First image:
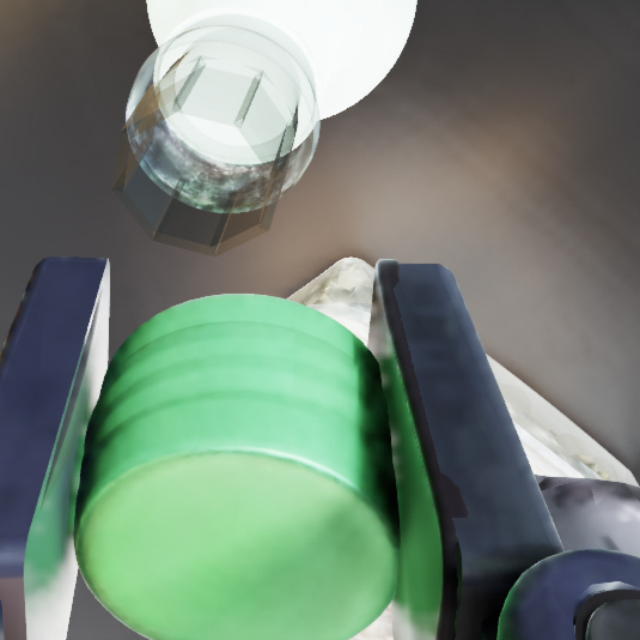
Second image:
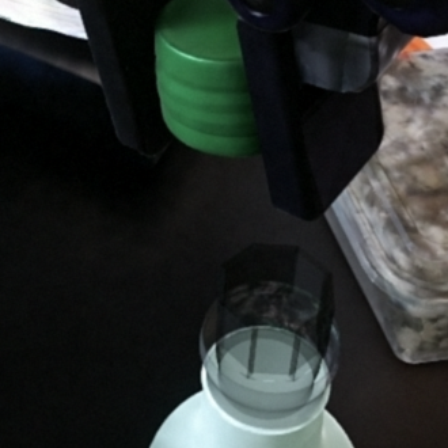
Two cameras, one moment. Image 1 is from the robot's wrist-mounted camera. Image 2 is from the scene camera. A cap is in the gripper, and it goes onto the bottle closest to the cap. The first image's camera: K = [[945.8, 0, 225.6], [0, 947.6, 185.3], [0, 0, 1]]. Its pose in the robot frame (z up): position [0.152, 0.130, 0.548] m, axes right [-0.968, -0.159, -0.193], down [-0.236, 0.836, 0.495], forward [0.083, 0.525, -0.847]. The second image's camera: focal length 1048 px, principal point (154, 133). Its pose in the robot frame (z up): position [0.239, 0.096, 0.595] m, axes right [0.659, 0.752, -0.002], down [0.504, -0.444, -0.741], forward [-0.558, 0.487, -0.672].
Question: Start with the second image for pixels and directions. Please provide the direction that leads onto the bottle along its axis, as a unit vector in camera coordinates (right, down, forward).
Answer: [0.00, 0.74, 0.67]

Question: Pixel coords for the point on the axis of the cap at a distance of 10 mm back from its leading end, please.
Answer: (238, 58)

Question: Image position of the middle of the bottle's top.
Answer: (276, 286)

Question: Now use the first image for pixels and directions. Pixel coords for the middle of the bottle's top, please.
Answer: (195, 182)

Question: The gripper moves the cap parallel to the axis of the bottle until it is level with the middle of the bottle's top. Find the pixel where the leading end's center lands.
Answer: (293, 216)

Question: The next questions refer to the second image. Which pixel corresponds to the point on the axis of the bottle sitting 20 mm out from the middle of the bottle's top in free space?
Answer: (285, 206)

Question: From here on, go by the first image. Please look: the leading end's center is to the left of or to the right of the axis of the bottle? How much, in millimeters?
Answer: 12.3 mm right

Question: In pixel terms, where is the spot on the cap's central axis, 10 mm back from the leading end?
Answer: (241, 487)

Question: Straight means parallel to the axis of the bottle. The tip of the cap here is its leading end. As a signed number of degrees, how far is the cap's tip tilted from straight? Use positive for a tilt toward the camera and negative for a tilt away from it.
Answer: -2.1°

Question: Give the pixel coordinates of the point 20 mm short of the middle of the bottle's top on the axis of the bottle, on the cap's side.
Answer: (151, 280)

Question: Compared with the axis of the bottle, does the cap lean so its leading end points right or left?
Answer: left

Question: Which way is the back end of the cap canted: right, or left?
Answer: It's canted right.

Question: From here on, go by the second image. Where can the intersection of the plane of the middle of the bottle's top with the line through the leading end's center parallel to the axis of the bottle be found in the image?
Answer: (232, 243)

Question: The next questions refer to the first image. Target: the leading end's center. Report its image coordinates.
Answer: (247, 400)

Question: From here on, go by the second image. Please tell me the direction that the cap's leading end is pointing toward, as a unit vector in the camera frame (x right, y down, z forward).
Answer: [0.10, 0.79, 0.61]

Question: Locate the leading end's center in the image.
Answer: (241, 110)
